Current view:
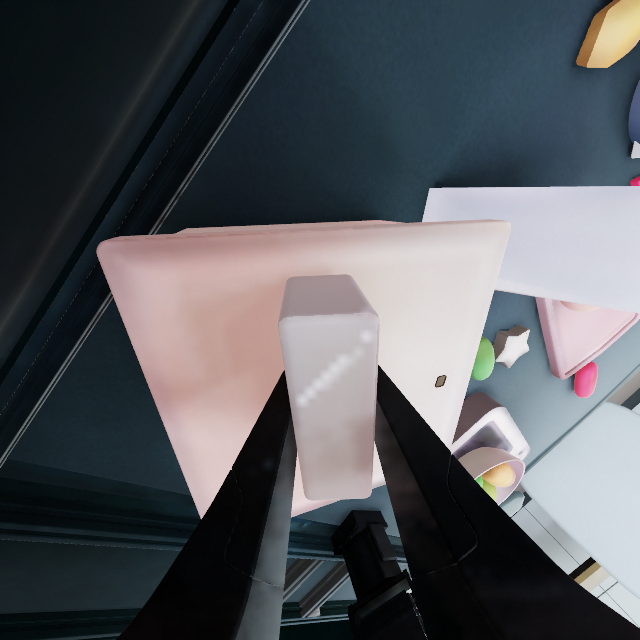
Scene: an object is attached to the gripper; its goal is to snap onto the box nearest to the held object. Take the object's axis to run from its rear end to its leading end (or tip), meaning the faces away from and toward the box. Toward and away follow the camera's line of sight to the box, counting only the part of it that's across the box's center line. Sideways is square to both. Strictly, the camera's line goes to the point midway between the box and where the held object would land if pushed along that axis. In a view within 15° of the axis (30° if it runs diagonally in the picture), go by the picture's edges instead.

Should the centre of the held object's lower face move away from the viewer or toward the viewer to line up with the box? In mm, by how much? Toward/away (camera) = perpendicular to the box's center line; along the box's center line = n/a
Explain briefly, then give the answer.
Leading end at (325, 361), box at (348, 401)
Gap along the axis ≈ 3.8 mm
Pushed straight on, it lands at (322, 356)
Its miss has a component of 51.8 px toward the viewer
Scale that way ≈ 1.69 px/mm
Offset = 51.8 / 1.69 = 30.7 mm
Answer: 30.7 mm away

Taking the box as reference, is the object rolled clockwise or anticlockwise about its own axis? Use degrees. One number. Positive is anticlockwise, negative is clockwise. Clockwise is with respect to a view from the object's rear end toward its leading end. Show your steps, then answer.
Across its leading end, its midline runs from (295, 363) to (354, 359)
Matched to the box, that would run from (295, 362) to (354, 360)
So it's rolled about 2° anticlockwise
Answer: 2

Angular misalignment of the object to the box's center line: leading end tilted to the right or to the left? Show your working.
Leading end at (325, 361)
30 mm back along its center line: (330, 422)
If it were straight, that would be at (357, 416)
The difference has a component of 25.5 px to the left
At about 3.42 px/mm, that's 25.5 / 3.42 = 7.5 mm
Its rear end leans asin(7.5 / 30) = 14° that way, so its leading end points to the right
Answer: Right
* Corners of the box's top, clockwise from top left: (88, 239), (519, 219), (446, 463), (209, 547)
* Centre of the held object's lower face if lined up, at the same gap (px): (351, 407)
